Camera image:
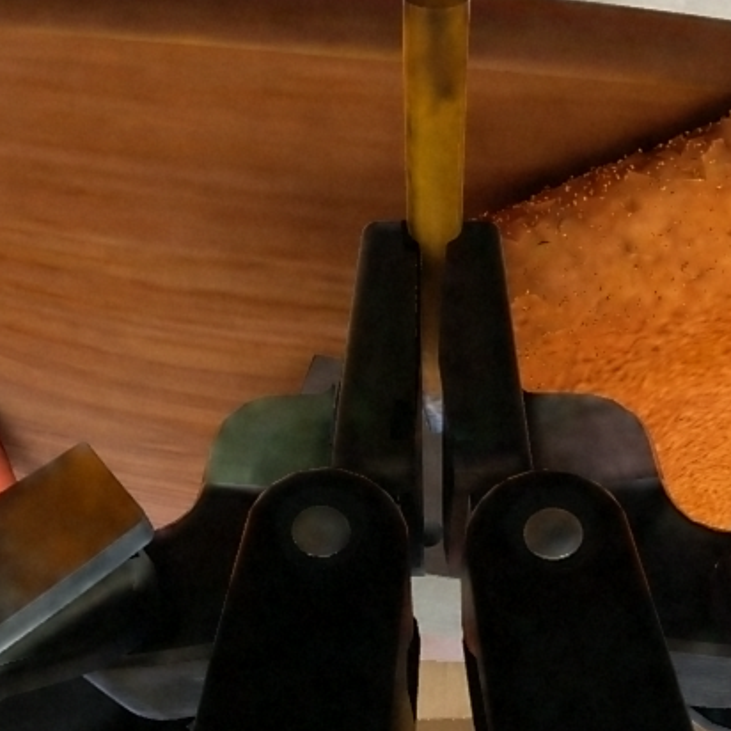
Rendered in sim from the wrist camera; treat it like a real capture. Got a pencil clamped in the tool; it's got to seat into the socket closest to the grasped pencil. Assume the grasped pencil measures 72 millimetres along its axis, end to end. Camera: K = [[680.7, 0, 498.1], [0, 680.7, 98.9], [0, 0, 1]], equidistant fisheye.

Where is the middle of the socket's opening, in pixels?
(425, 532)

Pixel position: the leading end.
(436, 424)

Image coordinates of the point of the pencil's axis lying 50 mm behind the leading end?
(434, 178)

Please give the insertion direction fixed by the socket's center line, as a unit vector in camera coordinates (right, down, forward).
[-0.13, 0.89, 0.45]

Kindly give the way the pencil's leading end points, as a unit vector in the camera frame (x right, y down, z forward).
[-0.05, 0.86, 0.51]

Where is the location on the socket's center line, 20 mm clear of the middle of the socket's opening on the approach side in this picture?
(431, 482)

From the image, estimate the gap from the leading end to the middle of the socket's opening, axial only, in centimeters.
3.3 cm

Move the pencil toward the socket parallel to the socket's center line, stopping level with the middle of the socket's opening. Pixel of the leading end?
(426, 517)

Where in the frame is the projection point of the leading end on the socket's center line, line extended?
(435, 441)

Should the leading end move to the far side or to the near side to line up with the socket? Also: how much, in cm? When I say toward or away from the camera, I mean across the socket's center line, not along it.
near side, 0.3 cm

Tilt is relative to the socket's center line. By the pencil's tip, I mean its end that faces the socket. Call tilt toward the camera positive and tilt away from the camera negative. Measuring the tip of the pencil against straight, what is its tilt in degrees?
-4.0°

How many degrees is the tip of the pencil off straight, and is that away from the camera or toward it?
4.0°, away from the camera

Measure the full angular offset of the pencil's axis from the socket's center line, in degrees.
5.6°

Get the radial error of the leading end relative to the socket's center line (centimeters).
0.3 cm
